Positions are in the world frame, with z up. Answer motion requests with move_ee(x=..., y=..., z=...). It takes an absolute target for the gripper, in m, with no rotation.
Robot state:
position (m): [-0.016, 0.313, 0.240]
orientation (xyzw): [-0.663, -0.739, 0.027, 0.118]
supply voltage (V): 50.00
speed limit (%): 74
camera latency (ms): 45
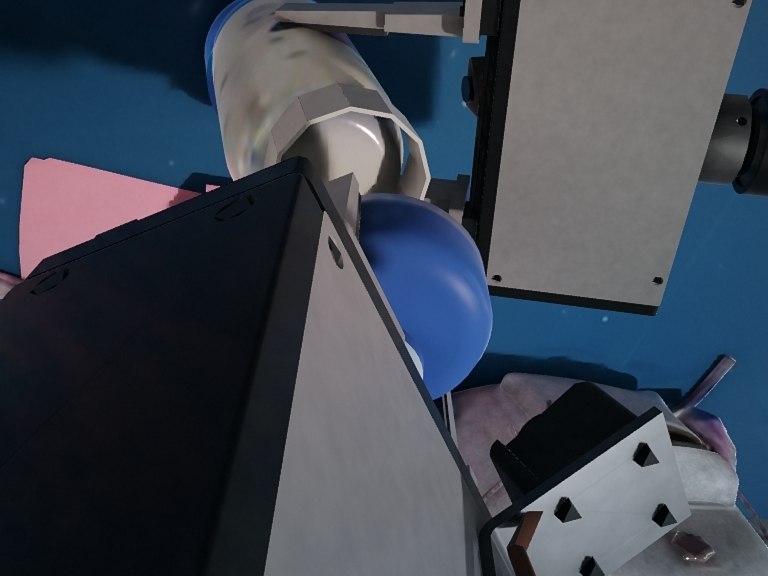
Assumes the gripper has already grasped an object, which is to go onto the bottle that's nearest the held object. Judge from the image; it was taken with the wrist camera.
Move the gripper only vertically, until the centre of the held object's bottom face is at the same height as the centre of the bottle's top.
move_ee(x=-0.016, y=0.313, z=0.201)
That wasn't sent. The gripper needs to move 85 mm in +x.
move_ee(x=0.069, y=0.313, z=0.240)
